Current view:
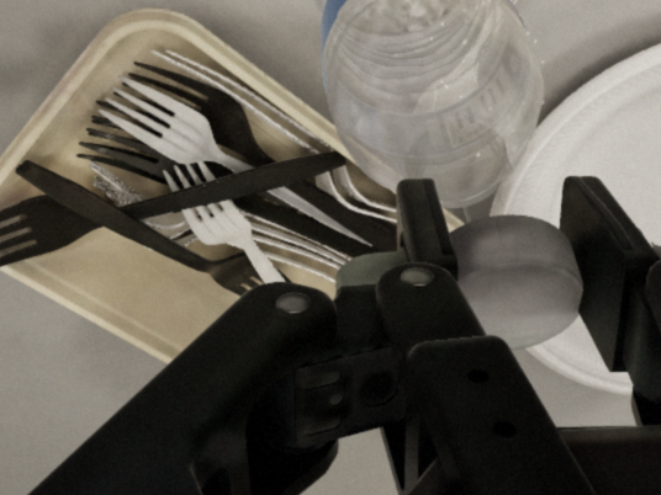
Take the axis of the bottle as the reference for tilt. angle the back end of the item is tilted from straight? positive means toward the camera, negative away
-13°
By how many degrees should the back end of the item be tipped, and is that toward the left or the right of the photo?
4°, toward the right.
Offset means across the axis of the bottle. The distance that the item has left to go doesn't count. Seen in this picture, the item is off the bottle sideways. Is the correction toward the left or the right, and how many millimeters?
Toward the left, 2.1 mm
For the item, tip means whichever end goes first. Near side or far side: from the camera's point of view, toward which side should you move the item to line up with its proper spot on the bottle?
Far side
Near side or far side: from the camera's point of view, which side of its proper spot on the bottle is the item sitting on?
Near side
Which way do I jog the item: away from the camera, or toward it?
away
